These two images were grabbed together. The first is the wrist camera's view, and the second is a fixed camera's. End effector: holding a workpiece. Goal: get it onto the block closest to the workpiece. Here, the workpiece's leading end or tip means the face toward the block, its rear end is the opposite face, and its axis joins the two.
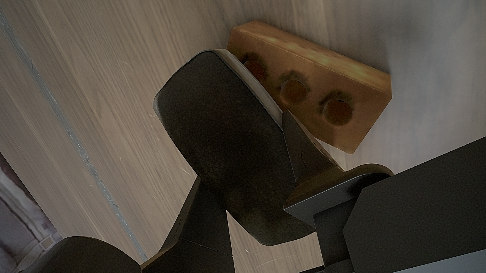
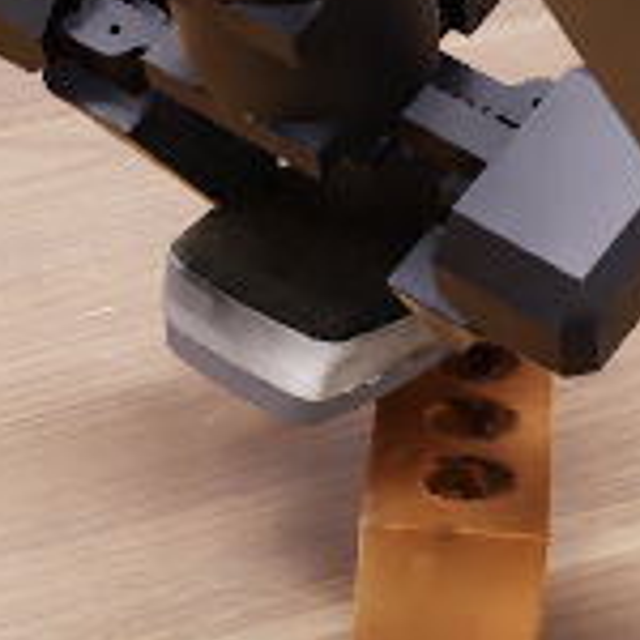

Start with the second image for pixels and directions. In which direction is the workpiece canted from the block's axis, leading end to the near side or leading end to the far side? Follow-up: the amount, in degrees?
3 deg to the far side

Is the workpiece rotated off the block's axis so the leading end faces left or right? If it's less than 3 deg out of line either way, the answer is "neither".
left

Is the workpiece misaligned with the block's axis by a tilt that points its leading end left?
yes

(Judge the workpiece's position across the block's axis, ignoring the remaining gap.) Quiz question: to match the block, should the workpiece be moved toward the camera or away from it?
Toward it
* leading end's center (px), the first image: (254,140)
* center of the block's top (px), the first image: (292,92)
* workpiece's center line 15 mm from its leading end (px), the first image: (246,150)
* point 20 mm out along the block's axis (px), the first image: (283,105)
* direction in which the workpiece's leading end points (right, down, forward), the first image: [0.32, -0.36, 0.88]
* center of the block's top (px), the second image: (462,419)
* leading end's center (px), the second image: (351,313)
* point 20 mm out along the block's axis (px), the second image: (468,349)
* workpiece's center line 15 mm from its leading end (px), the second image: (364,263)
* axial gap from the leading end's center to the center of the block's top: 23.0 mm
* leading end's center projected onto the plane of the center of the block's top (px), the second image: (346,393)
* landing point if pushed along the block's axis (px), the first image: (266,124)
